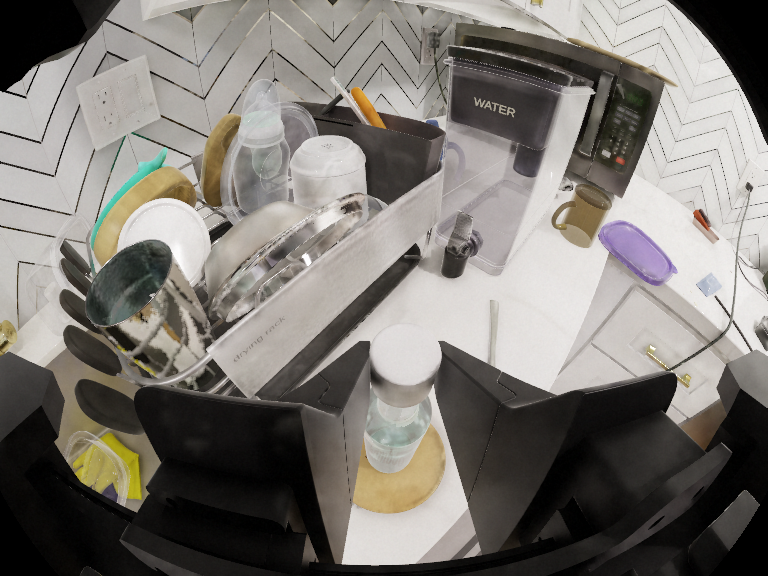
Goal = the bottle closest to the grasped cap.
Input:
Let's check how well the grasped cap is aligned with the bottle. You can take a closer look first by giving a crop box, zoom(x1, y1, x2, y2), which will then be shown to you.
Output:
zoom(320, 340, 440, 460)
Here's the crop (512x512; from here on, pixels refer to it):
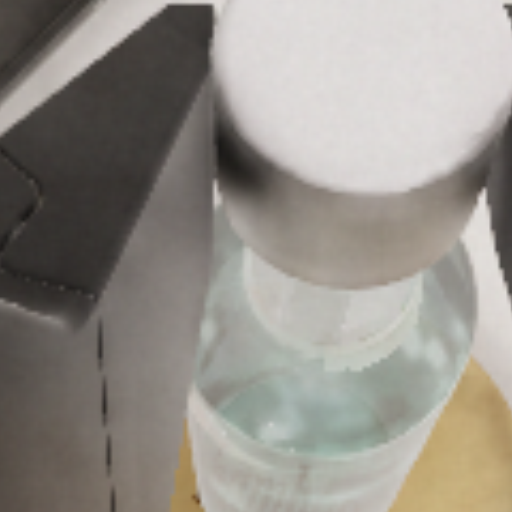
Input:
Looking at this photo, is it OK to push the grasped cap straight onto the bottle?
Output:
Not yet. Shift the grasped cap 3.1 mm away from the camera. Then guide it straight on.
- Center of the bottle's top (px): [344, 211]
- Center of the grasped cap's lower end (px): [349, 165]
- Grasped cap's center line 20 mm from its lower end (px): [366, 55]
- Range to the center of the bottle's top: 12.8 cm
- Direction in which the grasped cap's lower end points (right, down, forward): [-0.01, 0.66, 0.75]
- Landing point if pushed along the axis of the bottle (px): [336, 238]
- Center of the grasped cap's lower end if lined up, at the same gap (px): [358, 135]
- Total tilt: 1°
